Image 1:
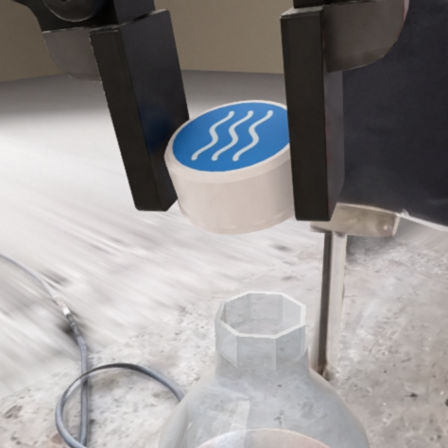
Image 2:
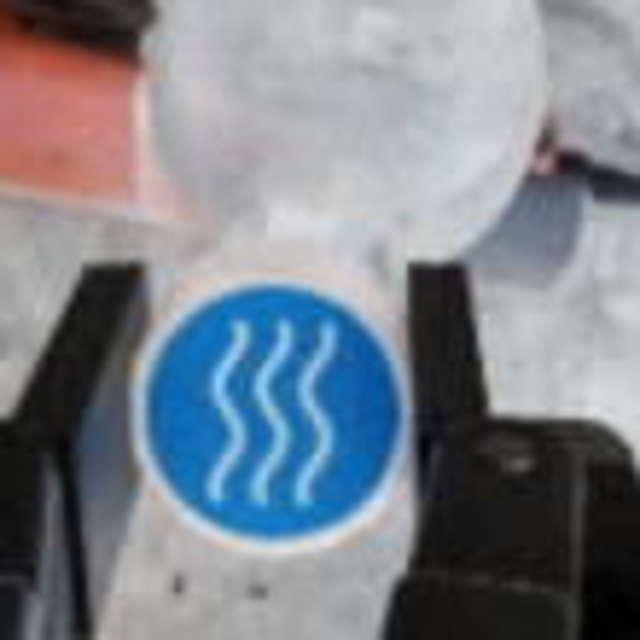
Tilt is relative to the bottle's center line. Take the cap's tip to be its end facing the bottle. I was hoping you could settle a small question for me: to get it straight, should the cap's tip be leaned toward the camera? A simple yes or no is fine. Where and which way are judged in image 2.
Yes
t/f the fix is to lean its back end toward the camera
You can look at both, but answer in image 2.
false
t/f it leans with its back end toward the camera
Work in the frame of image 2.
true
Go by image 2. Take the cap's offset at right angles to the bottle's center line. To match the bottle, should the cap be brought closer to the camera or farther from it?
Farther
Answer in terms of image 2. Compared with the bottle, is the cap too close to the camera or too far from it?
Too close
